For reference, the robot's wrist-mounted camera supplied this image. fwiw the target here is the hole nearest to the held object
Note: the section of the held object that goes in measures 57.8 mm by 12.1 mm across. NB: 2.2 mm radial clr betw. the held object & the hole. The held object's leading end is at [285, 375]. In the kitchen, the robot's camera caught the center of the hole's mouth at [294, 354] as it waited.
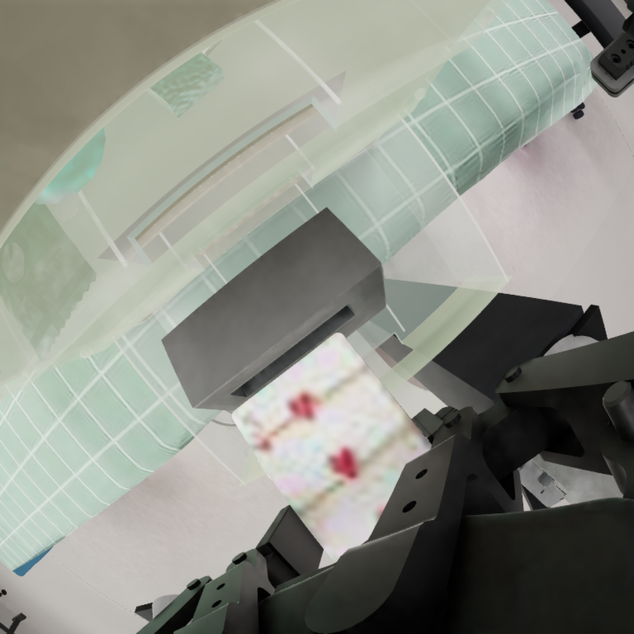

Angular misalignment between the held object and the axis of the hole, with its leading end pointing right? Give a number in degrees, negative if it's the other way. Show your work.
Leading end at [285, 375]
50 mm back along its center line: [358, 474]
If it were straight, that would be at [356, 475]
The difference has a component of 2.4 px right
At about 2.58 px/mm, that's 2.4 / 2.58 = 0.9 mm
Its back end leans asin(0.9 / 50) = 1° that way, so its leading end points left
Answer: -1
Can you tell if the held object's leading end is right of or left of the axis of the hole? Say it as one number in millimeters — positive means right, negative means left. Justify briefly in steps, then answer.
Leading end at [285, 375], hole at [294, 354]
Gap along the axis ≈ 5.7 mm
Pushed straight in, it lands at [278, 364]
Its miss has a component of 18.3 px left
Scale that way ≈ 2.36 px/mm
Offset = 18.3 / 2.36 = 7.8 mm
Answer: -7.8
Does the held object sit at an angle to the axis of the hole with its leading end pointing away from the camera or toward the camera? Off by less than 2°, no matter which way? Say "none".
none
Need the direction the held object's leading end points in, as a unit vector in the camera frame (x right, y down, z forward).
[-0.58, -0.73, 0.36]
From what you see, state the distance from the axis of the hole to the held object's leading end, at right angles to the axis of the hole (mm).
7.8 mm
